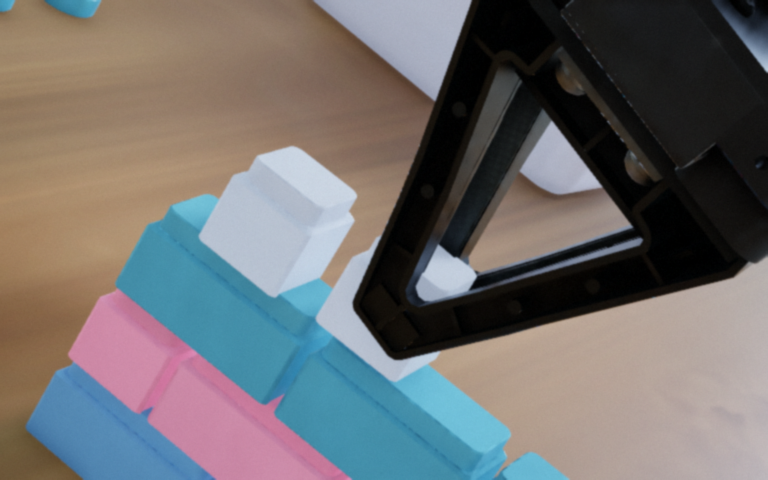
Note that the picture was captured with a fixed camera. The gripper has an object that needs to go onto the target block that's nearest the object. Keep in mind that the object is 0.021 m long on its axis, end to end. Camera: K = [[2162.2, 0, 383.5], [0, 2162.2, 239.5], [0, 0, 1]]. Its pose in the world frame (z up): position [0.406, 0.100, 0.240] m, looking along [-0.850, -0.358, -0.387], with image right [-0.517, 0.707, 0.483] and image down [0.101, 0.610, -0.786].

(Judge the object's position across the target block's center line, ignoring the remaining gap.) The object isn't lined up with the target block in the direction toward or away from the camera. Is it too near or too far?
Too far

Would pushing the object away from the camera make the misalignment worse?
Yes

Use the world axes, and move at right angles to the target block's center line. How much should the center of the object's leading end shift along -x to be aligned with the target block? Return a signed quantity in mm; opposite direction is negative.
+2.9

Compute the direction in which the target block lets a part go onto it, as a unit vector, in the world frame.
[0.00, 0.00, -1.00]

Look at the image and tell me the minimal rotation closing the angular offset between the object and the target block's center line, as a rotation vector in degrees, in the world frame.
[0, -1, 0]

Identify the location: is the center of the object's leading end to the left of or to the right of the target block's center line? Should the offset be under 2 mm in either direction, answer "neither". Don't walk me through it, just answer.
left

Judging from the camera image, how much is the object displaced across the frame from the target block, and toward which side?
12.3 mm toward the left

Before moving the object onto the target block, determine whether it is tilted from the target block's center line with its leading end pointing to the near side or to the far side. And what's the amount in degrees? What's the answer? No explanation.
far side, 1 degree

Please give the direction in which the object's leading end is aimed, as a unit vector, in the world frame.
[-0.01, 0.00, -1.00]

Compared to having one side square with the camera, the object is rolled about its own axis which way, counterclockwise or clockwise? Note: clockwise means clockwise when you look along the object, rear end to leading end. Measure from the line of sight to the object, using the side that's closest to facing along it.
clockwise

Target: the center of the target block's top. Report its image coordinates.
[423, 384]

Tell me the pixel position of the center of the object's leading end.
[375, 340]

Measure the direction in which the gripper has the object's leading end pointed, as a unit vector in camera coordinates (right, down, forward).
[-0.48, 0.78, 0.40]

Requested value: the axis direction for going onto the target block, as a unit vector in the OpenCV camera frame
[-0.48, 0.79, 0.39]

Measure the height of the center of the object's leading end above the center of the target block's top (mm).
1.8 mm

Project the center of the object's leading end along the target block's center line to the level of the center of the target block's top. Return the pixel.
[371, 347]
